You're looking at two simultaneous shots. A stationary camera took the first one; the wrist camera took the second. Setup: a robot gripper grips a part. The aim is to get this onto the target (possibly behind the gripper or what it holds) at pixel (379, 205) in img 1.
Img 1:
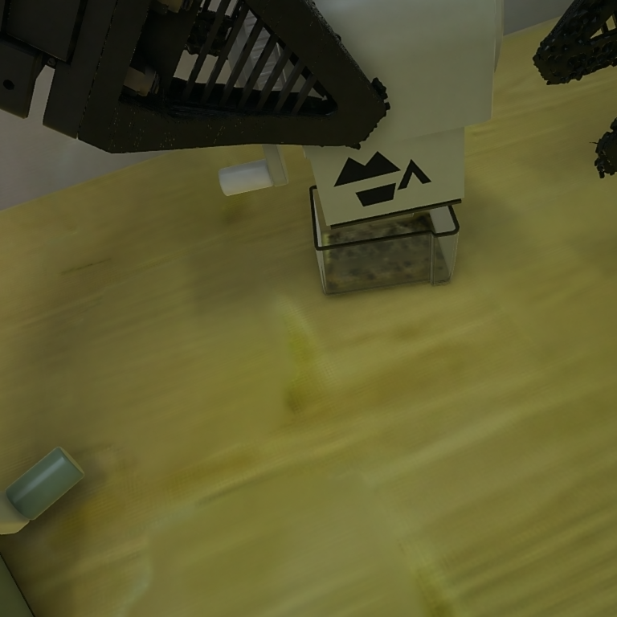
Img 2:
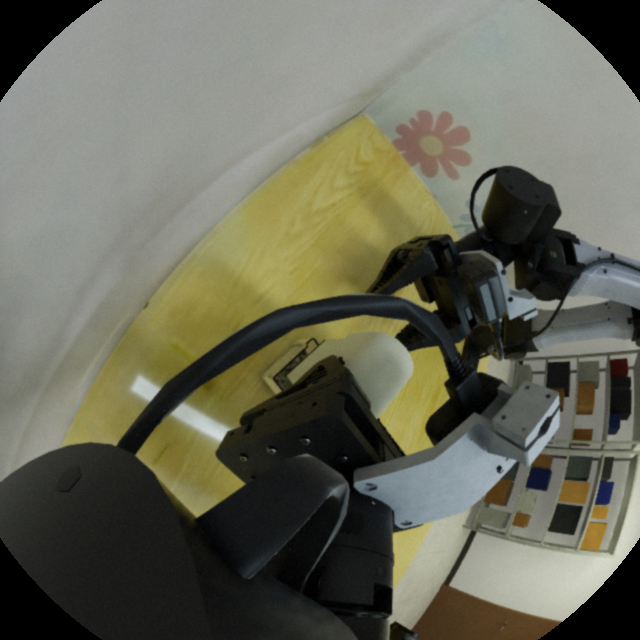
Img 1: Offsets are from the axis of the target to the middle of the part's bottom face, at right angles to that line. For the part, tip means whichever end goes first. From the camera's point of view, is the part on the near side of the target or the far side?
The near side.

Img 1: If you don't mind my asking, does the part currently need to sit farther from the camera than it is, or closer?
farther

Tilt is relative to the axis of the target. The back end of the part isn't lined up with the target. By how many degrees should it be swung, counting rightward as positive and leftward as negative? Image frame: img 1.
+3°

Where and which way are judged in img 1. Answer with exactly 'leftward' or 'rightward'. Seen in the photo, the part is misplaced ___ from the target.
rightward

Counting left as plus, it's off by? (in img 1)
-3.1 mm

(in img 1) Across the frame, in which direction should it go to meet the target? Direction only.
left
